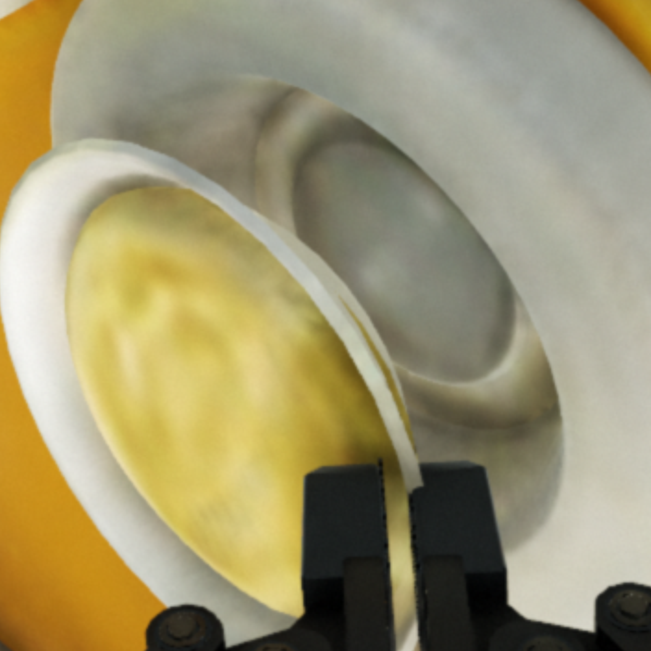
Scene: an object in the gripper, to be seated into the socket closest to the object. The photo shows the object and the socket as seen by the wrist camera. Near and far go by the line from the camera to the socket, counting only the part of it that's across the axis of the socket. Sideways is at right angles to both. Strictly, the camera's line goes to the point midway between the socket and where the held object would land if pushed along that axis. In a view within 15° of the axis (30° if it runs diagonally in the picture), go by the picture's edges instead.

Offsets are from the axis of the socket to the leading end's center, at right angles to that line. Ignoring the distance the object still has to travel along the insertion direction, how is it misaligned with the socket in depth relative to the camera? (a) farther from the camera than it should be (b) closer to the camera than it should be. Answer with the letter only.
a

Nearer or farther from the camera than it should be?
farther

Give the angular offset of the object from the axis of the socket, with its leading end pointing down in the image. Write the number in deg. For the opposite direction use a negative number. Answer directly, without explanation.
3

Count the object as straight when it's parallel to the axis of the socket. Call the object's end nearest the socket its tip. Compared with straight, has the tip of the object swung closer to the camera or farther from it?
farther

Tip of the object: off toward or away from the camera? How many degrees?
Away, 4°

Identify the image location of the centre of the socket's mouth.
[326, 328]

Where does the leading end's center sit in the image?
[270, 367]

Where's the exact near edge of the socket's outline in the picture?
[466, 218]

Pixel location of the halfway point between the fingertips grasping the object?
[394, 474]

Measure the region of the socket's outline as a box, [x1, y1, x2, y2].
[134, 77, 560, 562]

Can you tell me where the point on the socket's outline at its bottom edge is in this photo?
[504, 556]

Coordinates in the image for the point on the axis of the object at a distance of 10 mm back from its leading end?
[215, 405]

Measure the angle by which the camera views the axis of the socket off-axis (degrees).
57

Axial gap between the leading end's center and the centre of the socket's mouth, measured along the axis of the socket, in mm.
4 mm

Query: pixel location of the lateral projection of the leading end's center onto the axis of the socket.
[302, 347]

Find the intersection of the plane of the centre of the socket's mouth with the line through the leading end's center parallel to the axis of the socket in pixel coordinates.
[293, 349]

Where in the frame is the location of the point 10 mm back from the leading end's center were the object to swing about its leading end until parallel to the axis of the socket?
[215, 410]
